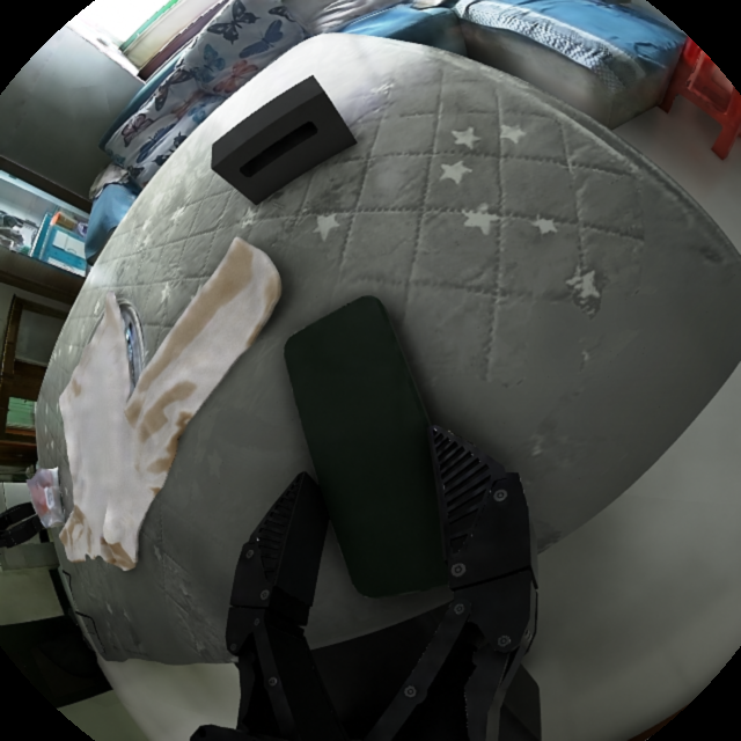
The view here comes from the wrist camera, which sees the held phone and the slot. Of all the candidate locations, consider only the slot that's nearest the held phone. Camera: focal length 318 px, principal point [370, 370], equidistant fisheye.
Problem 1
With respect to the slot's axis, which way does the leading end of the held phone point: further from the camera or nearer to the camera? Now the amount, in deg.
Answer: Further, 2°

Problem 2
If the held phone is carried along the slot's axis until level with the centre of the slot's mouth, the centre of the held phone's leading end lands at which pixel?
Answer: [286, 173]

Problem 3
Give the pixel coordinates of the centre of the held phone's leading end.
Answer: [327, 317]

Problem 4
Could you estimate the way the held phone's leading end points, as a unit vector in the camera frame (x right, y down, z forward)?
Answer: [-0.31, -0.90, 0.31]

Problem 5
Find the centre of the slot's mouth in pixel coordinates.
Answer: [277, 149]

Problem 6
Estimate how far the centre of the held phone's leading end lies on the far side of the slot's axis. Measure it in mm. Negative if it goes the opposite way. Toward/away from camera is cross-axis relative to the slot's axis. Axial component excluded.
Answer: 26.1

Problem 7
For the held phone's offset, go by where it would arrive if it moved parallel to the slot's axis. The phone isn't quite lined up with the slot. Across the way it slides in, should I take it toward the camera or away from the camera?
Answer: toward

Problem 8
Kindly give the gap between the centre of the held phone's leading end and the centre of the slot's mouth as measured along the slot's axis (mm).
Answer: 148.1 mm

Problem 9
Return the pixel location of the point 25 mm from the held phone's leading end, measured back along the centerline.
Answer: [339, 355]

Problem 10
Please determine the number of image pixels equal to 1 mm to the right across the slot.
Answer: 1.3
